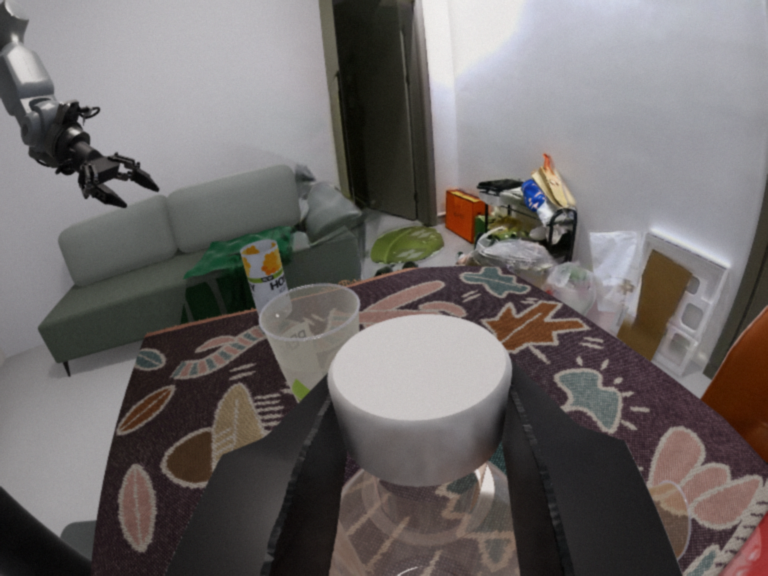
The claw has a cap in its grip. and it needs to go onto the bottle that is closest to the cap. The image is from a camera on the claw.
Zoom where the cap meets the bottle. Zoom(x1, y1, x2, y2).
zoom(230, 266, 540, 576)
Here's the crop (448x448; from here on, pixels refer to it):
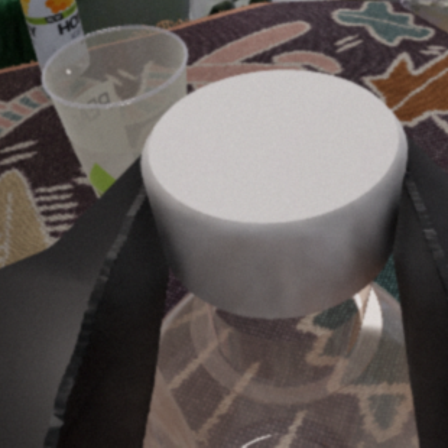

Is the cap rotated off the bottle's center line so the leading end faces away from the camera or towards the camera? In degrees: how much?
4° towards

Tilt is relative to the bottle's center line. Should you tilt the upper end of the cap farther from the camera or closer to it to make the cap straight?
closer

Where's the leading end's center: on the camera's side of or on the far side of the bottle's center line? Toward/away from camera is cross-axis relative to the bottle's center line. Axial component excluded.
Camera's side

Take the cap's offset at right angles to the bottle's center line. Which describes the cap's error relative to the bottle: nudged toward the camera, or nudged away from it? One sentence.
It's nudged toward the camera.

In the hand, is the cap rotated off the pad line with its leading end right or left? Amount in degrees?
1° left
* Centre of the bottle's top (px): [287, 313]
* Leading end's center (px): [278, 221]
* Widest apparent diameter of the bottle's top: 194 px
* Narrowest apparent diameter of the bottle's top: 161 px
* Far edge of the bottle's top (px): [287, 239]
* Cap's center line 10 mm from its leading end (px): [274, 166]
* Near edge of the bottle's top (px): [286, 401]
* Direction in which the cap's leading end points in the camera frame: [0.11, 0.90, 0.42]
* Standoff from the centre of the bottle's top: 3.35 cm
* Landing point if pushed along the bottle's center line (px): [280, 331]
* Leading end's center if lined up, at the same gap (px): [288, 199]
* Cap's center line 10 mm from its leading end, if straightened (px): [277, 170]
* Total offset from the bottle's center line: 0.42 cm
